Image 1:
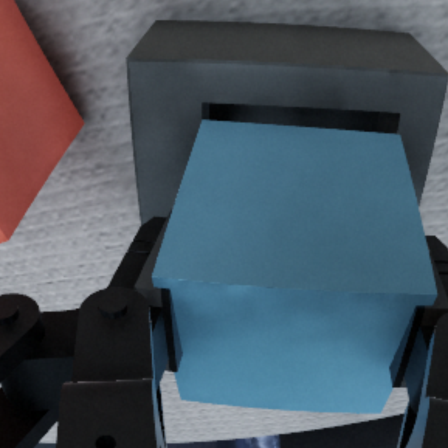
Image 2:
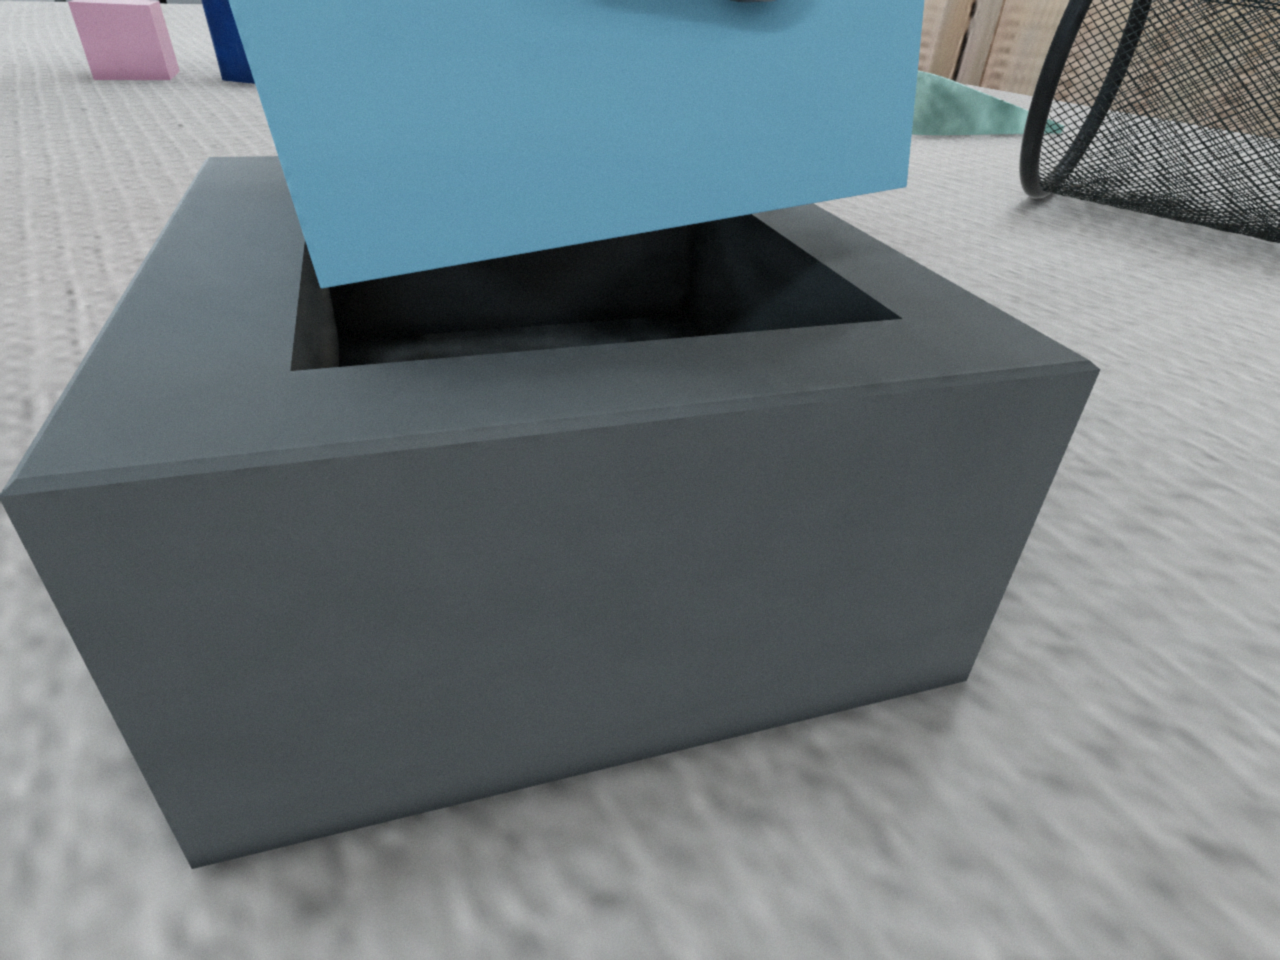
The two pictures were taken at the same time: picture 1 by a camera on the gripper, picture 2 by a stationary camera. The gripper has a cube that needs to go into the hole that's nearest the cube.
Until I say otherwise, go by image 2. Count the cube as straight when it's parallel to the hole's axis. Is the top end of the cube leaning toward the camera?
No
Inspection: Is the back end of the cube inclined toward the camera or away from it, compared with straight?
The back end is inclined 3° away from the camera.
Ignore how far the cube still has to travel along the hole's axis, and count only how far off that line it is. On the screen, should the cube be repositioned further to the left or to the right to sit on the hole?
It should be repositioned further to the left.
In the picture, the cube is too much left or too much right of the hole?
Too much right
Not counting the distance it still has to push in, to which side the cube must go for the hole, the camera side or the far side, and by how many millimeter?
To the camera side, 1 mm.
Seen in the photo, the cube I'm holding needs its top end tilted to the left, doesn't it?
No
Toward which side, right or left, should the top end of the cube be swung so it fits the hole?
right
